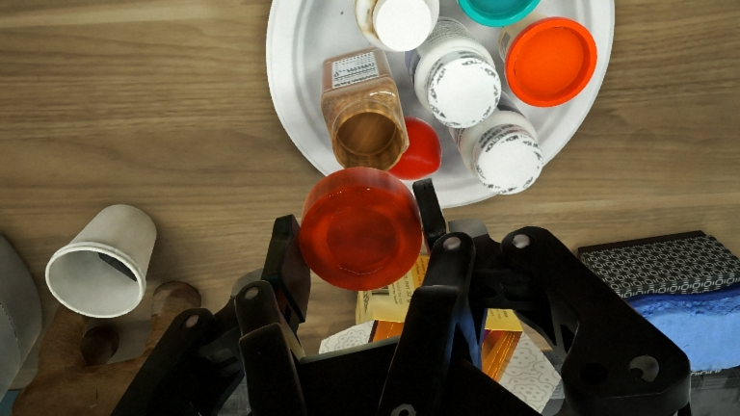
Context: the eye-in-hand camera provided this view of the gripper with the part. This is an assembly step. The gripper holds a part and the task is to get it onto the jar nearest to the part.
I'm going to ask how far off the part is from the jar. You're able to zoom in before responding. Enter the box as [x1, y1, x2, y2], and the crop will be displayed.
[200, 0, 510, 310]
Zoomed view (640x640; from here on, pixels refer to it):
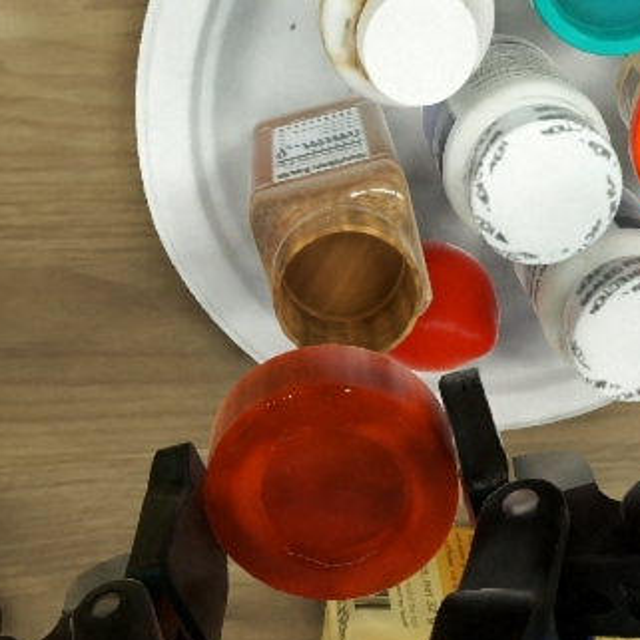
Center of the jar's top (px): (348, 297)
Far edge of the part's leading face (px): (343, 553)
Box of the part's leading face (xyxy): [210, 343, 452, 554]
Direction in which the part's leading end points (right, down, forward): [-0.02, -0.49, 0.87]
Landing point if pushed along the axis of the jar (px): (317, 281)
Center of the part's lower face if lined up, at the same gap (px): (372, 473)
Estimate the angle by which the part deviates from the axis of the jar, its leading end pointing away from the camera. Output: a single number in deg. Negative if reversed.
+3
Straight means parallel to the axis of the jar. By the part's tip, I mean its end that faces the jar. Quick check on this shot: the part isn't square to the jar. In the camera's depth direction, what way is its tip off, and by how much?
Away from the camera, 3°
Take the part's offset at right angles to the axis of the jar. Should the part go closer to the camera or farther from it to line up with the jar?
Farther
